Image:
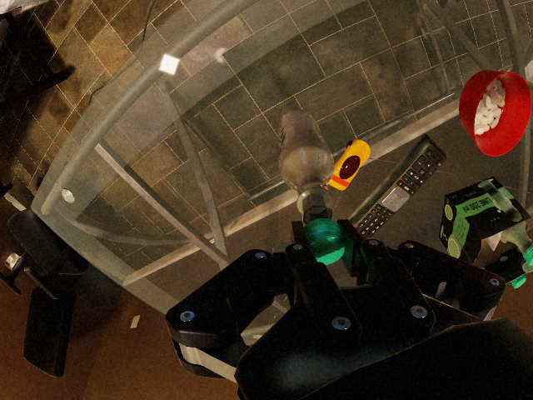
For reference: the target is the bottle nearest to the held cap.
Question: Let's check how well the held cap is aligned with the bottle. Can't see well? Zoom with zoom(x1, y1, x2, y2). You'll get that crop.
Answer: zoom(270, 190, 370, 290)
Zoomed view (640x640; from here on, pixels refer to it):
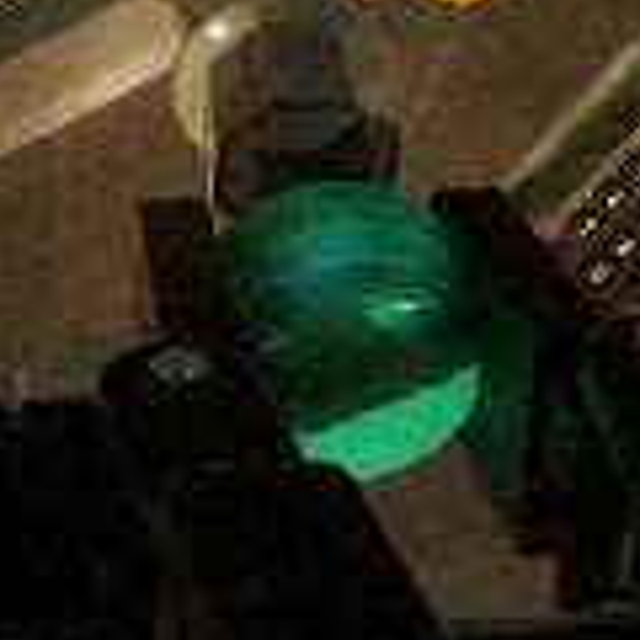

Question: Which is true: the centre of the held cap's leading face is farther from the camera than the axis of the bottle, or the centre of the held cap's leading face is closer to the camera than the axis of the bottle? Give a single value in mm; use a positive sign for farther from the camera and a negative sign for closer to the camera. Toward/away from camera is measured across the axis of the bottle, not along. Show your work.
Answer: Leading end at x=325, y=276, bottle at x=306, y=173
Gap along the axis ≈ 12.2 mm
Pushed straight on, it lands at x=310, y=195
Its miss has a component of 22.2 px farther from the camera
Scale that way ≈ 7.09 px/mm
Offset = 22.2 / 7.09 = 3.1 mm
Answer: 3.1
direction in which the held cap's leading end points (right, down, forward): [0.01, -0.59, 0.81]
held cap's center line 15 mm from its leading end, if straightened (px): x=345, y=390
